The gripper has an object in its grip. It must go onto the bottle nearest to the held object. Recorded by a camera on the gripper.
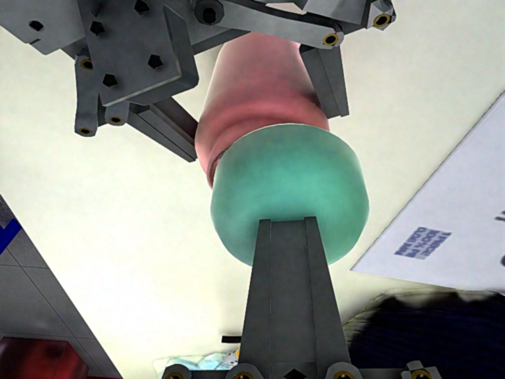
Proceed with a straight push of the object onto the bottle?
No. Swing the object's tail end 4° farther from the camera, pivoting on its leading end. Move the object 14 mm left and 3 mm farther from the camera. Then push it straight on.
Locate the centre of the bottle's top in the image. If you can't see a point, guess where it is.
x=260, y=179
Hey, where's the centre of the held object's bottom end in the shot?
x=286, y=181
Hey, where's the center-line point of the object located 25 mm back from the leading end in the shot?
x=288, y=217
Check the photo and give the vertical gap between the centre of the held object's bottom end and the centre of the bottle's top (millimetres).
4 mm
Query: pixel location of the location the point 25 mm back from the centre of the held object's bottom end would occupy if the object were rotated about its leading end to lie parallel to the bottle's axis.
x=287, y=219
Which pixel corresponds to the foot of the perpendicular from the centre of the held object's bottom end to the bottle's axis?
x=260, y=185
